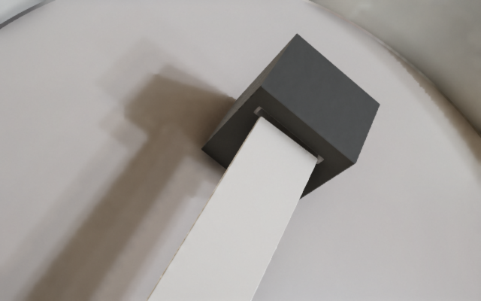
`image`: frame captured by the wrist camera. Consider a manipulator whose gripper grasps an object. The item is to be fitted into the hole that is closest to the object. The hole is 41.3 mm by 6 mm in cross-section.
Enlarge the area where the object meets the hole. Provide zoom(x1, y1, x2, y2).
zoom(130, 11, 420, 301)
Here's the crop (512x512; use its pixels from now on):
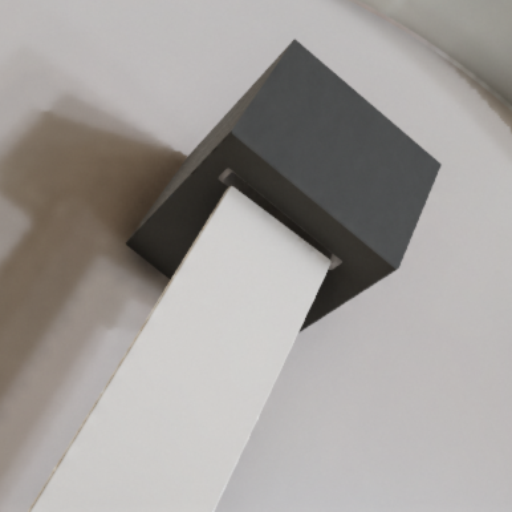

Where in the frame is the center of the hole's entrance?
[280, 220]

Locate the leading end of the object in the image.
[280, 224]

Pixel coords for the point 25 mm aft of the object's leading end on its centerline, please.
[248, 283]

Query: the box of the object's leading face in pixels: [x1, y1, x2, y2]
[228, 183, 331, 264]

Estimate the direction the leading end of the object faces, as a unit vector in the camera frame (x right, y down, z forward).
[0.42, -0.68, 0.61]

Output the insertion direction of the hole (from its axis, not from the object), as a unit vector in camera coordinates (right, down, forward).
[0.42, -0.65, 0.63]

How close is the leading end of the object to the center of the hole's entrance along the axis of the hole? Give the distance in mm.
1 mm

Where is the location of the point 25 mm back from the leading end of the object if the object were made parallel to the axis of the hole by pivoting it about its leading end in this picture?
[248, 281]

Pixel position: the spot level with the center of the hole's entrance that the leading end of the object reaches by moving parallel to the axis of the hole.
[281, 222]

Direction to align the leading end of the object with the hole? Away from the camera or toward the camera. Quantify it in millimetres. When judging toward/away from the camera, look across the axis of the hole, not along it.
1 mm toward

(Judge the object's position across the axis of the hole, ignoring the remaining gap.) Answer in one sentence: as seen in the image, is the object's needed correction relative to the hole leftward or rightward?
Its needed correction is leftward.

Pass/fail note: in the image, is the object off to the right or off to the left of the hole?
Off to the right

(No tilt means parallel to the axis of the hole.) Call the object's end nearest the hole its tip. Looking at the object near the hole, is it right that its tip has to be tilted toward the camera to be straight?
No

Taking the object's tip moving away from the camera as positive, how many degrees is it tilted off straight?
-2°

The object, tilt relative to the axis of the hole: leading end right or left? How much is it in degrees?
1° left

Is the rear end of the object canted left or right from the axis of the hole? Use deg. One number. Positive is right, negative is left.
1
